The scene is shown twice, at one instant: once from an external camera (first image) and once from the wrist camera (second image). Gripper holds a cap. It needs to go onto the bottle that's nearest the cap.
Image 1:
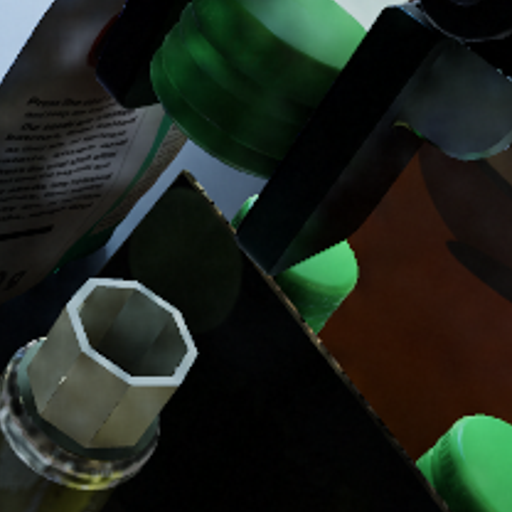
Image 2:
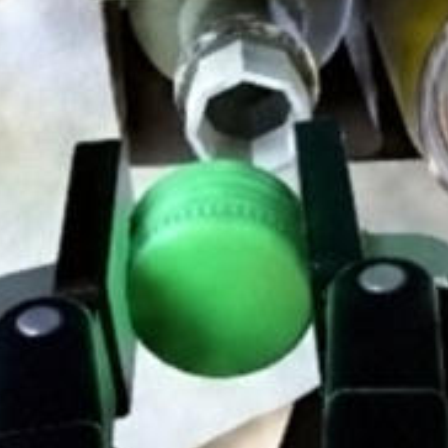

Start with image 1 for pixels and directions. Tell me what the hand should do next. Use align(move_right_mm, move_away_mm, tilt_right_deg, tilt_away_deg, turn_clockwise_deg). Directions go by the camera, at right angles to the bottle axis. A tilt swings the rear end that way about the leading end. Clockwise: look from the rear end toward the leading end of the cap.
align(4.7, -2.6, 0, 0, 0)
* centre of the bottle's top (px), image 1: [134, 329]
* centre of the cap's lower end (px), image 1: [234, 120]
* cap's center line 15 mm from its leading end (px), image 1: [294, 27]
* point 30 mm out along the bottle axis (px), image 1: [239, 176]
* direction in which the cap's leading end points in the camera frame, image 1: [-0.50, 0.74, 0.45]
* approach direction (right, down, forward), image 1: [-0.51, 0.74, 0.44]
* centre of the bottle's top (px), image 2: [249, 128]
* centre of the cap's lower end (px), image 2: [219, 236]
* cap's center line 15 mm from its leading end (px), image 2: [220, 296]
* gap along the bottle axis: 0.0350 m
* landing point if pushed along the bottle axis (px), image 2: [216, 129]
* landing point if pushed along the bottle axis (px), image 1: [114, 301]

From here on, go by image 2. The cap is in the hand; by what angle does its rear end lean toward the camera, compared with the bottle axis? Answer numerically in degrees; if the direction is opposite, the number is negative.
0
